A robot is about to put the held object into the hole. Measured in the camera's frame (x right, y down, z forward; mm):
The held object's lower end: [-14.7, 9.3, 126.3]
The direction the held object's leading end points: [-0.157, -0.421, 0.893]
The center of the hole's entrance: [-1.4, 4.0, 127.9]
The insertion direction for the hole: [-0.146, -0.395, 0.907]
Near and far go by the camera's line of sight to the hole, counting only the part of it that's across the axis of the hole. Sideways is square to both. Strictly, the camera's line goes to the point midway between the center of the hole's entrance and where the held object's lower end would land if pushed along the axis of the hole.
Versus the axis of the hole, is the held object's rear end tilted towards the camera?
no
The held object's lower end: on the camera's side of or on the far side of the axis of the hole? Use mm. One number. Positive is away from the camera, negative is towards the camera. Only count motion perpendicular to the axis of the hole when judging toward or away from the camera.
2.2
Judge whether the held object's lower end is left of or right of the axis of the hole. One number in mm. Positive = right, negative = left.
-14.1
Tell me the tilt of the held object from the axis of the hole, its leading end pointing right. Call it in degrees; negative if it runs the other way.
0
